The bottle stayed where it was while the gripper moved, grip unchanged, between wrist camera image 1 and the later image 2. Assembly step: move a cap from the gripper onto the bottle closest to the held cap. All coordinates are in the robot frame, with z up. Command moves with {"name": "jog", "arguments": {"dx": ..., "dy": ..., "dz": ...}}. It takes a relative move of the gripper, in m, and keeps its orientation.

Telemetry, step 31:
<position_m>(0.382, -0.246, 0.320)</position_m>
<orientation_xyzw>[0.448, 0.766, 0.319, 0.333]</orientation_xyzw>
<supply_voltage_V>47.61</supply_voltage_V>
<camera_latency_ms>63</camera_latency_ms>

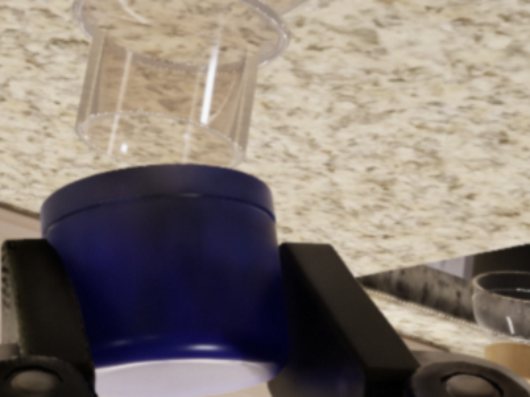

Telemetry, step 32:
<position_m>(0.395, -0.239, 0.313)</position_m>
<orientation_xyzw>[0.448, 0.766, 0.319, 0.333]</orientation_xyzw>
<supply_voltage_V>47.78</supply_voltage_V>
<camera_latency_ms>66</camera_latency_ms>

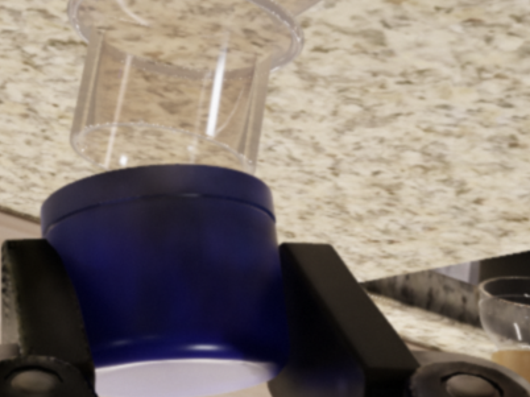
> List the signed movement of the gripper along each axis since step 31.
(0.013, 0.007, -0.007)
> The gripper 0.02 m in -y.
{"name": "jog", "arguments": {"dx": 0.000, "dy": -0.020, "dz": 0.000}}
